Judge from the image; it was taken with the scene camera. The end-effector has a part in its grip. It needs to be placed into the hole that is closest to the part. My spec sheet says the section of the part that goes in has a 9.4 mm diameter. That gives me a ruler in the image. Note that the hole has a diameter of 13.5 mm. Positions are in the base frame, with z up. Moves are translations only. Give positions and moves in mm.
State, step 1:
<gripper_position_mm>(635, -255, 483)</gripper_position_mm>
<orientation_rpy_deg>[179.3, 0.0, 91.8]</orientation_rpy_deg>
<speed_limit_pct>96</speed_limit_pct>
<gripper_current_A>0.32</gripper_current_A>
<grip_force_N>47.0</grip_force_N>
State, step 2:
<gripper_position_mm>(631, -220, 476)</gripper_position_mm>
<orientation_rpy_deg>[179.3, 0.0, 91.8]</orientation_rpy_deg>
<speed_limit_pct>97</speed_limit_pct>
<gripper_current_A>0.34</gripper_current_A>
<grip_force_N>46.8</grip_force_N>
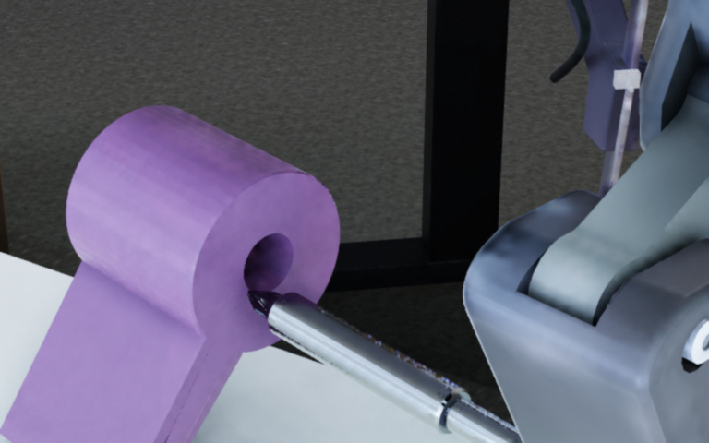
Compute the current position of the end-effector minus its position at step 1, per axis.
(-4, 35, -7)

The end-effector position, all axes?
(631, -220, 476)
